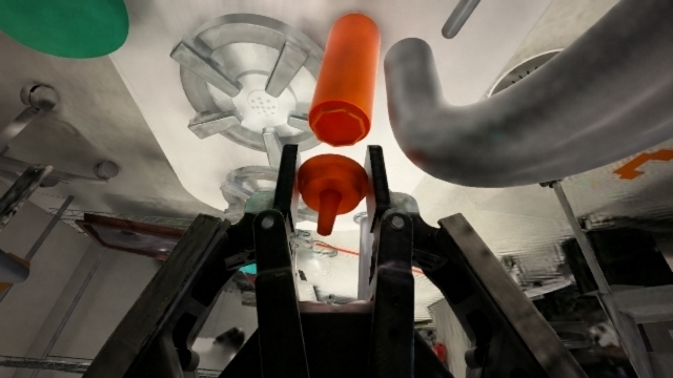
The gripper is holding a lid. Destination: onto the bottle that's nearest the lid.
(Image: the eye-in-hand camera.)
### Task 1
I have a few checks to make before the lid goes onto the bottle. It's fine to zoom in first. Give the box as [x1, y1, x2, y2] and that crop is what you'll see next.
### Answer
[250, 70, 440, 260]
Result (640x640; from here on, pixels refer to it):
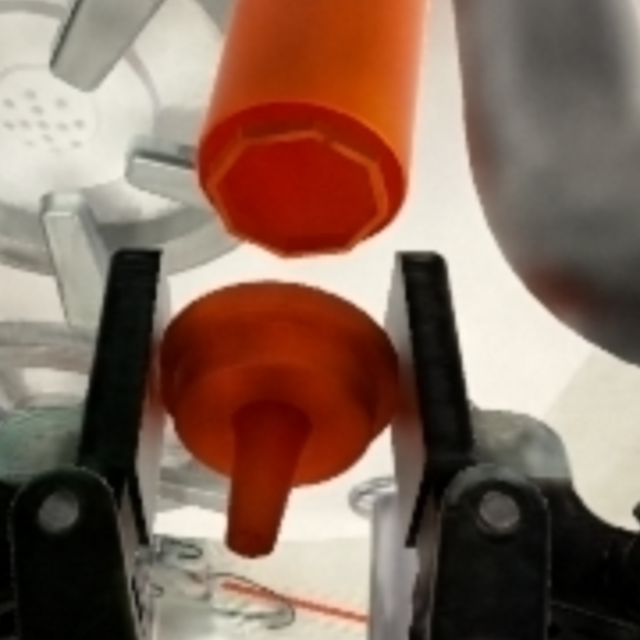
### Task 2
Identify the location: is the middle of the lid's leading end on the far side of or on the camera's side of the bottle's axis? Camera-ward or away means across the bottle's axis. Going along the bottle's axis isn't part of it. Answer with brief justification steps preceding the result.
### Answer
Leading end at (279,368), bottle at (296,200)
Gap along the axis ≈ 31.5 mm
Pushed straight on, it lands at (295,212)
Its miss has a component of 11.7 px away from the camera
Scale that way ≈ 4.37 px/mm
Offset = 11.7 / 4.37 = 2.7 mm
=> far side
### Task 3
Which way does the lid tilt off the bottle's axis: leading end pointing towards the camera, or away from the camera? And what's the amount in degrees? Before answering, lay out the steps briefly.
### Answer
If it were straight, the lid would be seen about 55° from end-on
It's seen about 45° from end-on
Its rear end leans 55 - 45 = 10° towards the camera, so its leading end points away from the camera
=> 10° away
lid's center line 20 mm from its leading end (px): (269,476)
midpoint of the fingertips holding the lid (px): (276,289)
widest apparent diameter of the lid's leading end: 241 px
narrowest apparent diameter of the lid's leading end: 168 px
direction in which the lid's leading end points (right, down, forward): [0.05, -0.73, 0.68]
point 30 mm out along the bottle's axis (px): (281,350)
